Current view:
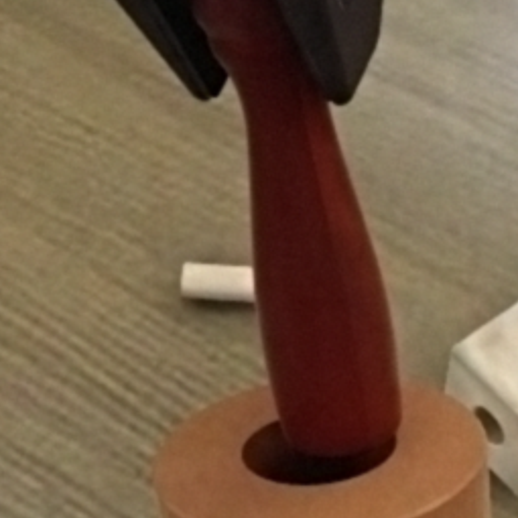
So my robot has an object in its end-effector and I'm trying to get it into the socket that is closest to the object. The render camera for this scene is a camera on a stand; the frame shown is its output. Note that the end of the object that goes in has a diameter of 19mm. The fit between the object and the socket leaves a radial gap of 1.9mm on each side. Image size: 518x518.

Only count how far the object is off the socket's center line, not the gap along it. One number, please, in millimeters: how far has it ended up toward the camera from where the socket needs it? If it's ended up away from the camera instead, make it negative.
-2.8 mm
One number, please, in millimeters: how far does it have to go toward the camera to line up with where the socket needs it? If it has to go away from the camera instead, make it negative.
+2.8 mm
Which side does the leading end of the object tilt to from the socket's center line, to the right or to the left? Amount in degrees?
4.0° right
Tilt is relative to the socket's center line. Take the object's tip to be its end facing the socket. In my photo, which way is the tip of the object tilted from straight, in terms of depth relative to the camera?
Away from the camera
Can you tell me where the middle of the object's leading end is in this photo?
(343, 425)
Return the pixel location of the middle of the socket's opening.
(319, 445)
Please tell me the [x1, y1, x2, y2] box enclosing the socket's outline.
[241, 409, 396, 485]
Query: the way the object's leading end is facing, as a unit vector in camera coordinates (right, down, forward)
[0.13, 0.86, 0.49]
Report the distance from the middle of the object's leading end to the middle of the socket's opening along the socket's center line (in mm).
1.3
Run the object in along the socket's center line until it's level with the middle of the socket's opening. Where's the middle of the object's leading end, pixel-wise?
(344, 433)
